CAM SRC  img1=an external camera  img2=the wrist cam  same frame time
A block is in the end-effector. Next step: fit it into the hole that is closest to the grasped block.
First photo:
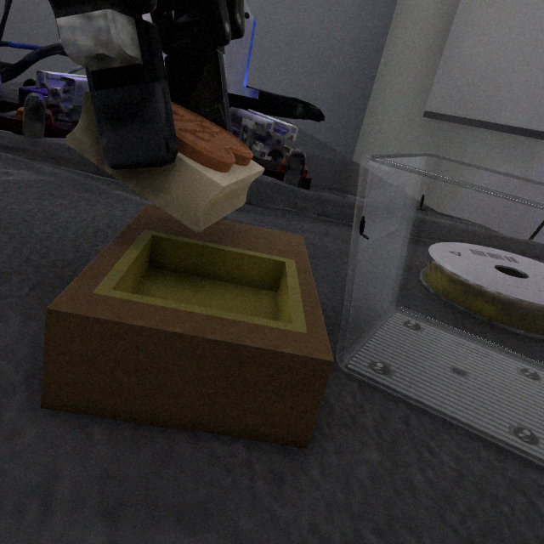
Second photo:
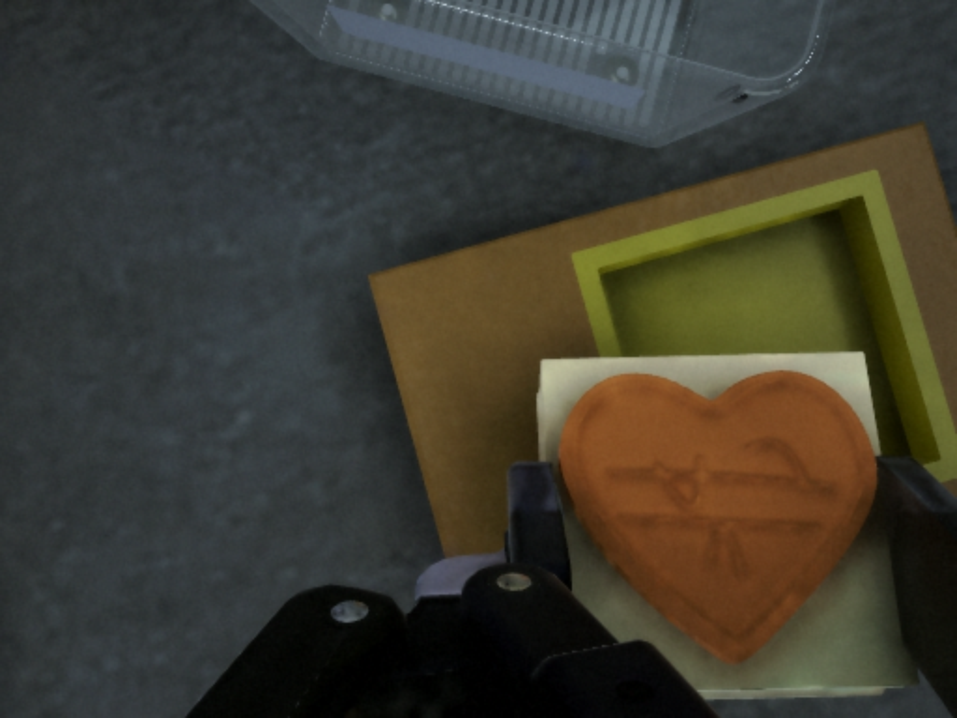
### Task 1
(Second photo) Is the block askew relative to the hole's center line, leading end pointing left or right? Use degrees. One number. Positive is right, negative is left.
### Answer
+1

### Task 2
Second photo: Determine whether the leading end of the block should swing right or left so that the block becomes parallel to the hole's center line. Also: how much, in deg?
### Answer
1° left

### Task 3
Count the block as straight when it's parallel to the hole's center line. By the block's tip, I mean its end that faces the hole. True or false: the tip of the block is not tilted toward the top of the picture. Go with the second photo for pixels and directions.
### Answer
True

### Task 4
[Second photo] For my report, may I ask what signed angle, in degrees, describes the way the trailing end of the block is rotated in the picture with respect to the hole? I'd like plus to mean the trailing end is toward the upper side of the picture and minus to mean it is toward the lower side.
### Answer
+19°

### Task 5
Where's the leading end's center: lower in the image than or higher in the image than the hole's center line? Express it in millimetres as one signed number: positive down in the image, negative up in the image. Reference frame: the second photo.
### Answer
+29.7

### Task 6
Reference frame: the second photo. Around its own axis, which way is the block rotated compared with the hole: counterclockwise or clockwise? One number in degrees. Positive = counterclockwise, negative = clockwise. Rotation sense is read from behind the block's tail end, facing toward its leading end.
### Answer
-14

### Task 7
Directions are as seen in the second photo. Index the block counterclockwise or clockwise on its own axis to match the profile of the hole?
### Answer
Counterclockwise
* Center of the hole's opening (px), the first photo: x=212, y=273
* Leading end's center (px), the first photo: x=165, y=178
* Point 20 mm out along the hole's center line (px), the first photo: x=223, y=216
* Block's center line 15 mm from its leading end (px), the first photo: x=184, y=141
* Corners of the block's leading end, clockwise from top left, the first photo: x=63, y=142, x=141, y=135, x=243, y=205, x=197, y=233
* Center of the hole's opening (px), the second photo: x=768, y=363
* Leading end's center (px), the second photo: x=698, y=538
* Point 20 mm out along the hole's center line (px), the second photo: x=801, y=358
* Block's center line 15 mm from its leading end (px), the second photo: x=716, y=516
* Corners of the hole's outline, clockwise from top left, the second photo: x=597, y=268, x=862, y=194, x=941, y=459, x=673, y=535
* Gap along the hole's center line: 22.4 mm
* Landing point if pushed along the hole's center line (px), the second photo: x=673, y=523
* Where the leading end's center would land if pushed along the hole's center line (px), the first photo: x=157, y=236
